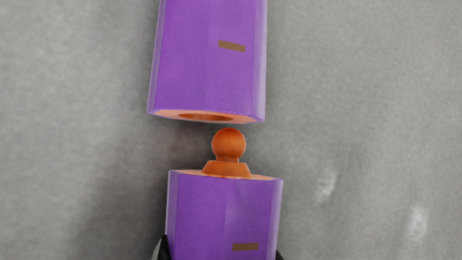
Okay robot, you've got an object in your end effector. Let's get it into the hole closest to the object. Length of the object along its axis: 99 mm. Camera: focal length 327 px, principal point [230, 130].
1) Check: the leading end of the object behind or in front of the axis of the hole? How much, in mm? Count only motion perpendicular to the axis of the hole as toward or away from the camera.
Can't tell exactly from this view: probably between 1.0 mm behind and 14.0 mm behind. I'd look again from closer, or from another side.
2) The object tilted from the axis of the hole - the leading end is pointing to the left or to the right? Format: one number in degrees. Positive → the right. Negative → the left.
1
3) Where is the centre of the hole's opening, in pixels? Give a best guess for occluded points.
[205, 117]
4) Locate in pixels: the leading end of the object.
[230, 127]
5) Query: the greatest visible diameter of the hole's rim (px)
54 px
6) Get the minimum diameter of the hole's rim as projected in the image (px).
5 px
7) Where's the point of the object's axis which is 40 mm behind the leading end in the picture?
[219, 254]
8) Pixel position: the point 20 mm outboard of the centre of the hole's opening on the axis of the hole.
[200, 182]
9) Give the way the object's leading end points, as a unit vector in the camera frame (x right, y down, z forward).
[0.08, -0.99, 0.08]
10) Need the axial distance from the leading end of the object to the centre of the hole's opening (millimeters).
2.4 mm
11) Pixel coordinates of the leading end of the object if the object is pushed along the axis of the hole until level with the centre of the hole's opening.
[230, 120]
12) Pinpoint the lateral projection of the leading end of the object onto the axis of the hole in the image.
[205, 124]
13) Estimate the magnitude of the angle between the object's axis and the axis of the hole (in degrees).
1°
